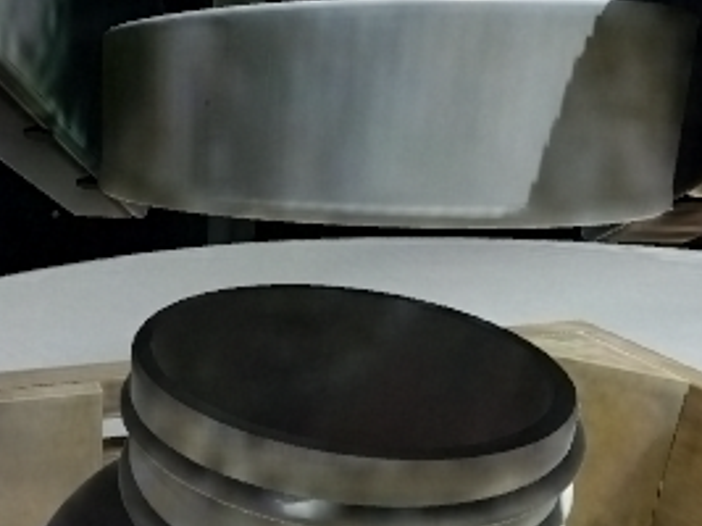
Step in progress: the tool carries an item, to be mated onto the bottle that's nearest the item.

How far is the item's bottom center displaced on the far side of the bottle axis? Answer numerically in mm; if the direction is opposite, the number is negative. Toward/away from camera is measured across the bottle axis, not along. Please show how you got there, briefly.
Bottom at (352, 189), bottle at (337, 348)
Gap along the axis ≈ 13.4 mm
Pushed straight on, it lands at (335, 347)
Its miss has a component of 0.5 px away from the camera
Scale that way ≈ 4.56 px/mm
Offset = 0.5 / 4.56 = 0.1 mm
Answer: +0.1
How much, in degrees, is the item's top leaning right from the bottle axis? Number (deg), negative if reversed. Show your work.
Bottom at (352, 189)
10 mm back along its center line: (363, 55)
If it were straight, that would be at (367, 55)
The difference has a component of 4.1 px left
At about 14.12 px/mm, that's 4.1 / 14.12 = 0.3 mm
Its top leans asin(0.3 / 10) = 2° that way, so its bottom points right
Answer: -2
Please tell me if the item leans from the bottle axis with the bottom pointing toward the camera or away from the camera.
toward
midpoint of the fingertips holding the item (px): (354, 117)
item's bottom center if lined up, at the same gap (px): (355, 189)
